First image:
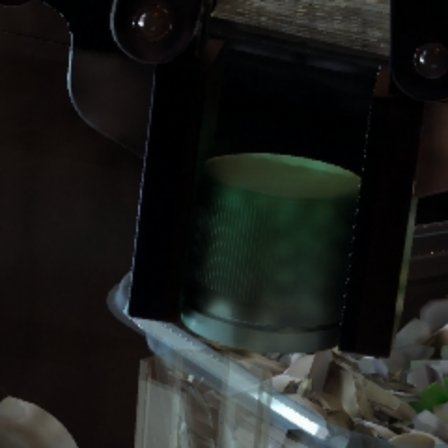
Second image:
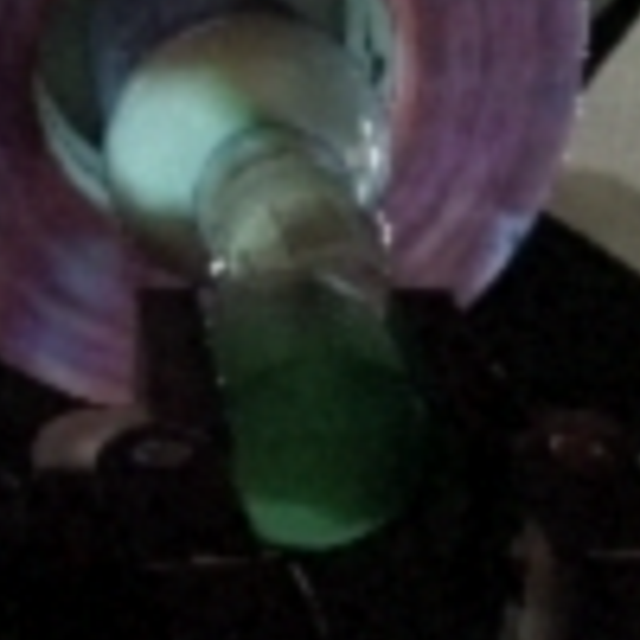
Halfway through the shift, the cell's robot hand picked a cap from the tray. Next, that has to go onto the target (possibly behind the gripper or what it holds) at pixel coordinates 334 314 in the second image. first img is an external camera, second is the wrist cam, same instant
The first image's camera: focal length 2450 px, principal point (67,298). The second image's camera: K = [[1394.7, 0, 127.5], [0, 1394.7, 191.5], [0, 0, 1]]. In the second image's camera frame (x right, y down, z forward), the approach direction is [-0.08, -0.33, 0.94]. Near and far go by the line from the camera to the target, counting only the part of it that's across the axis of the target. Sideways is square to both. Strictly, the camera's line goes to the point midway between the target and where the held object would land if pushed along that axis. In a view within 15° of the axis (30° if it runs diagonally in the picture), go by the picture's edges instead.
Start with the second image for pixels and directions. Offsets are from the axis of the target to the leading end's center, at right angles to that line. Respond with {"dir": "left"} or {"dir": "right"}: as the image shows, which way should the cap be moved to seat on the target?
{"dir": "right"}
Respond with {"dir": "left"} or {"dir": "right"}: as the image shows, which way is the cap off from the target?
{"dir": "left"}
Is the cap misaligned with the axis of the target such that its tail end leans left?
Yes
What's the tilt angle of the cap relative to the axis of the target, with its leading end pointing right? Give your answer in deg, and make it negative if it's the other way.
2
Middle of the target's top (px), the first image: (205,373)
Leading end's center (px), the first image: (265,324)
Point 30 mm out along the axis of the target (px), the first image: (221,176)
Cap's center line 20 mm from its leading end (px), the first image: (280,192)
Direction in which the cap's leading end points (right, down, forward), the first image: [-0.08, 0.94, 0.32]
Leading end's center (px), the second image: (284,359)
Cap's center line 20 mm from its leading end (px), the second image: (314,442)
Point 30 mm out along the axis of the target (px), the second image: (396,428)
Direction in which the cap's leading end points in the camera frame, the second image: [-0.06, -0.34, 0.94]
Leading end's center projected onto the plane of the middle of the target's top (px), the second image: (273,333)
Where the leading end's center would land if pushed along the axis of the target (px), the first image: (260,373)
